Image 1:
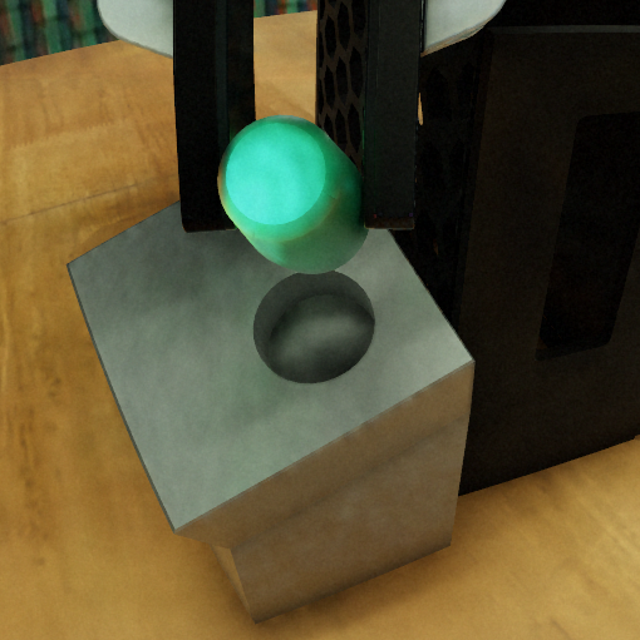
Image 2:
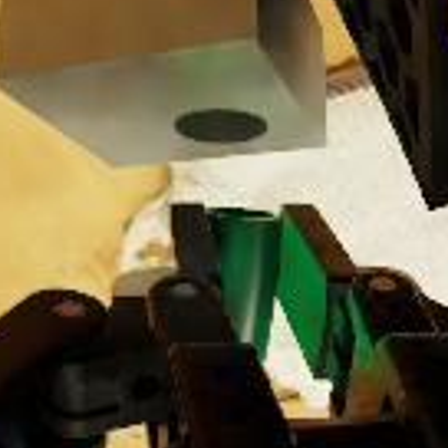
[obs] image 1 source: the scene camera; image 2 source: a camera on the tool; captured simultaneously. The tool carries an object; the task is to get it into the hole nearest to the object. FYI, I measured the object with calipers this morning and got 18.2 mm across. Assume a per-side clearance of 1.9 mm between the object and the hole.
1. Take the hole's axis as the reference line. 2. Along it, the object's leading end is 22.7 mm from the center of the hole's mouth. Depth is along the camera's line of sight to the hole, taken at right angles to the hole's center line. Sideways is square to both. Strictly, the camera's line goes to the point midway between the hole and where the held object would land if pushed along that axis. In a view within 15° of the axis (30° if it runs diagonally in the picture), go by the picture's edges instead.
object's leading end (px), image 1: (313, 215)
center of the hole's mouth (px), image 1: (313, 324)
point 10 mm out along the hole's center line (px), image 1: (302, 301)
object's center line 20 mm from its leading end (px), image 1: (287, 197)
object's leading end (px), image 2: (242, 212)
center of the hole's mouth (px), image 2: (221, 127)
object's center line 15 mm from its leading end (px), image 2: (235, 281)
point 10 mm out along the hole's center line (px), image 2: (220, 168)
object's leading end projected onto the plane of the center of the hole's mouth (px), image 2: (243, 114)
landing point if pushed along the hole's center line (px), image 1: (334, 279)
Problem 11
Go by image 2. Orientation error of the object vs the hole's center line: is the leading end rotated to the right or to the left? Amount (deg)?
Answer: right, 4°
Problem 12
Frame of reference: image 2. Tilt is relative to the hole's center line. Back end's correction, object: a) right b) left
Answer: a
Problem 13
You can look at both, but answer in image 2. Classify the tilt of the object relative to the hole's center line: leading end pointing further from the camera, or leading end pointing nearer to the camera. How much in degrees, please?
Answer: nearer, 23°
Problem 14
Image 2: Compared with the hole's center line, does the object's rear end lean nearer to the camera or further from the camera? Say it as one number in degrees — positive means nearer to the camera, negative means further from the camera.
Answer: -23
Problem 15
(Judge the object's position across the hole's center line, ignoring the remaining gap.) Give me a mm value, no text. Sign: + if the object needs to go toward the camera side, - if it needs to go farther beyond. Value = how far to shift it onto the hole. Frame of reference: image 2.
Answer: -7.9
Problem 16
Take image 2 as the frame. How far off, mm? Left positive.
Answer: -5.0 mm
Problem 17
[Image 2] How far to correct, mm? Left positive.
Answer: 5.0 mm
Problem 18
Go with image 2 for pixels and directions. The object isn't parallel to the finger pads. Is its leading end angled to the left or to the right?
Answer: right
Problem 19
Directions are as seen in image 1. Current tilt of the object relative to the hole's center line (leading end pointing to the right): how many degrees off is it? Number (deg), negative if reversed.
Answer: 8
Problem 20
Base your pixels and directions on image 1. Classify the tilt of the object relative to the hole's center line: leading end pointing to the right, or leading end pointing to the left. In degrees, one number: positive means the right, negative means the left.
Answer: 8
